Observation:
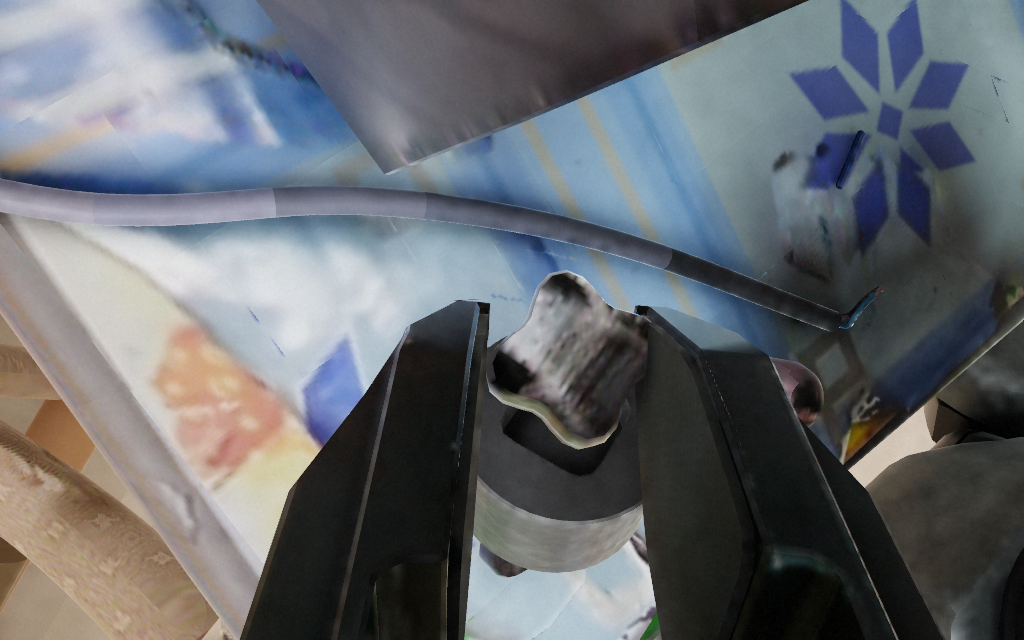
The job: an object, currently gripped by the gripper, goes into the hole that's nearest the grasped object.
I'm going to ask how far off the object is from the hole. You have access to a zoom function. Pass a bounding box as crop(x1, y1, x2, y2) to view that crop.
crop(300, 100, 840, 640)
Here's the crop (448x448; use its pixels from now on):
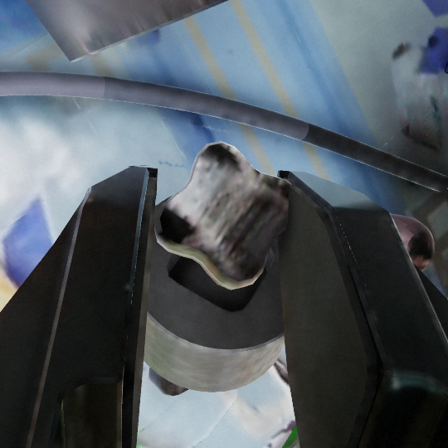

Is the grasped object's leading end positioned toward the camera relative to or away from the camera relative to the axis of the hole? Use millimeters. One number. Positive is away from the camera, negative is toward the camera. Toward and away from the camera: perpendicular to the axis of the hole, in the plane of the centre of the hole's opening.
-9.9

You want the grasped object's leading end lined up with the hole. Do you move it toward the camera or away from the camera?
Away

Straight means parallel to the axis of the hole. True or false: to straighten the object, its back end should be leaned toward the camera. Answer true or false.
false

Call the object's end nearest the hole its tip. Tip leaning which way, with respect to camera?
Away from the camera.

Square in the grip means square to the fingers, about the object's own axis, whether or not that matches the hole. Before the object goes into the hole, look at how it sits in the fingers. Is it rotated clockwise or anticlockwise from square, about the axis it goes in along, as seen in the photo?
It's rotated clockwise from square.

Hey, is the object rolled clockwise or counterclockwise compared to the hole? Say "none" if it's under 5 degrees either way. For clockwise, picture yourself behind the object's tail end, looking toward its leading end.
none
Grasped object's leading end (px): (222, 222)
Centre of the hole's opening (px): (221, 261)
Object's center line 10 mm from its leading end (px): (228, 213)
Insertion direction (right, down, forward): [-0.09, 0.59, 0.80]
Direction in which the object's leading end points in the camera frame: [-0.03, 0.20, 0.98]
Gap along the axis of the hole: 29.0 mm
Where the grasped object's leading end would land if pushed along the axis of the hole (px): (201, 299)
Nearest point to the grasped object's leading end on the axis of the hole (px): (244, 180)
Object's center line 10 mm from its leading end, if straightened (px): (231, 187)
